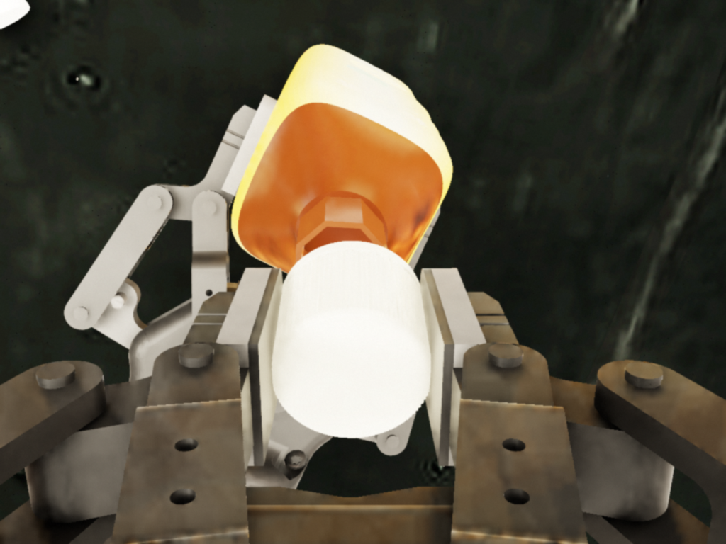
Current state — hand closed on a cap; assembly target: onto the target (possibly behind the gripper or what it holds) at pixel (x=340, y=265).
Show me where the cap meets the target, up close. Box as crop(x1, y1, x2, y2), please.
crop(150, 130, 480, 460)
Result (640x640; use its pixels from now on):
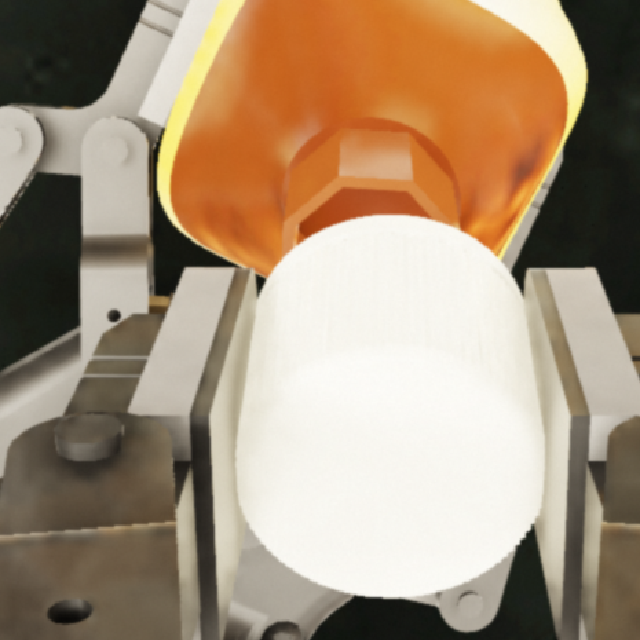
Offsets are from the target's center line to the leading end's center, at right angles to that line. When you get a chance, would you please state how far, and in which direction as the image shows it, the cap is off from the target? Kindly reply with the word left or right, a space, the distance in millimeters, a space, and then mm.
right 2 mm
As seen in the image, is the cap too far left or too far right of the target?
Too far right
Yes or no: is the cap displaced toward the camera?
Yes
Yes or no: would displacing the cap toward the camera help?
No
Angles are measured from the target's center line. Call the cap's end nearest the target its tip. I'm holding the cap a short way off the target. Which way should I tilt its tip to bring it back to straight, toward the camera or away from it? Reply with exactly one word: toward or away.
away
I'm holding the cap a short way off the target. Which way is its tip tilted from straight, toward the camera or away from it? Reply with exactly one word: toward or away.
toward
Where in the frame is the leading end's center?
(390, 336)
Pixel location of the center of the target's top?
(369, 262)
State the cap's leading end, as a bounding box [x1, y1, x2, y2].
[253, 214, 528, 447]
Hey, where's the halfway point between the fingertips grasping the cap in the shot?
(390, 381)
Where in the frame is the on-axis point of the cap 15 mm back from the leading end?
(391, 418)
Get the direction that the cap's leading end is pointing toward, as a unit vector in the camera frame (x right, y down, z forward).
[-0.02, -0.50, 0.87]
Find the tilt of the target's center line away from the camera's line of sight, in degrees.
20
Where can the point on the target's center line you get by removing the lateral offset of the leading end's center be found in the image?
(368, 356)
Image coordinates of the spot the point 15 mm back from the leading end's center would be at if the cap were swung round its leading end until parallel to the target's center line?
(392, 397)
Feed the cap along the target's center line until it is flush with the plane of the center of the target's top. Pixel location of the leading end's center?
(388, 245)
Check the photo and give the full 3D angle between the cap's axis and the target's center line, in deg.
9
